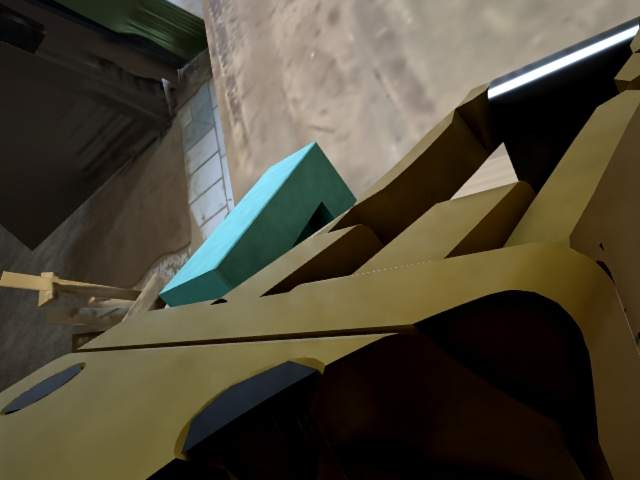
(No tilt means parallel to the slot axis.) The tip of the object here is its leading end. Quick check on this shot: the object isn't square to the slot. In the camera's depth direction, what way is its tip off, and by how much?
Away from the camera, 10°
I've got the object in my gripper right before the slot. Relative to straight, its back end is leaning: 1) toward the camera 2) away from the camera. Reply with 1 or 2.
1
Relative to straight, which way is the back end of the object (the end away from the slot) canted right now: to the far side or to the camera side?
Camera side
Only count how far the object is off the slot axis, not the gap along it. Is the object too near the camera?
No
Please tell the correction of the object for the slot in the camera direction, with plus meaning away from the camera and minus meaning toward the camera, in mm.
-10.6 mm
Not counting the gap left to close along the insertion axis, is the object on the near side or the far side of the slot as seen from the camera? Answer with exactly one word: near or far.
far
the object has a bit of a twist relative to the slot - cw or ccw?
cw
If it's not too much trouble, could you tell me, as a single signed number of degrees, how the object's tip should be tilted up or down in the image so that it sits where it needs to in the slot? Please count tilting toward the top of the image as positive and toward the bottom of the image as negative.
-6°
